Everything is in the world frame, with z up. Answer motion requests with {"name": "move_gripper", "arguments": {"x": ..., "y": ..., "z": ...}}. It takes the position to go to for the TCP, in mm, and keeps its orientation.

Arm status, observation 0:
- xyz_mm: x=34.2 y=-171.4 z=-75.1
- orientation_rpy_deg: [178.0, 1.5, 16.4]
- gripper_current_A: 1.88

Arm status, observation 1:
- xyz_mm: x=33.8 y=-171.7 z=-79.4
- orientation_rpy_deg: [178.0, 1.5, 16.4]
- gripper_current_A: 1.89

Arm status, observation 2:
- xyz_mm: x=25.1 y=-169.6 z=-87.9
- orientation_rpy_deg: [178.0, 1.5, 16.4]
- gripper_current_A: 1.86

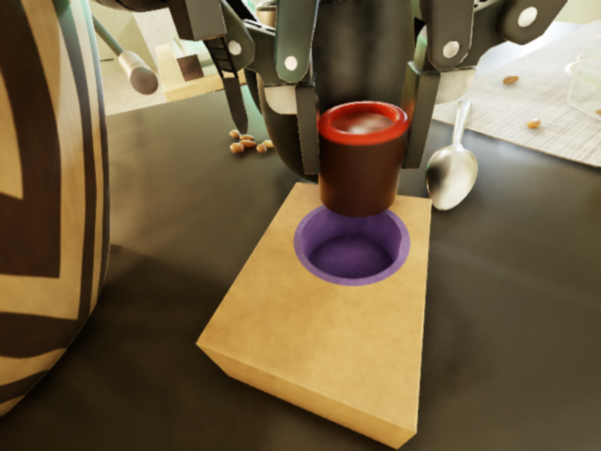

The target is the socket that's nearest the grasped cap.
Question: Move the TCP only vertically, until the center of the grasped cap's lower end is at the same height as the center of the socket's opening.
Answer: {"name": "move_gripper", "arguments": {"x": 25.1, "y": -169.6, "z": -88.3}}
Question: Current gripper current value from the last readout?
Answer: 1.86 A
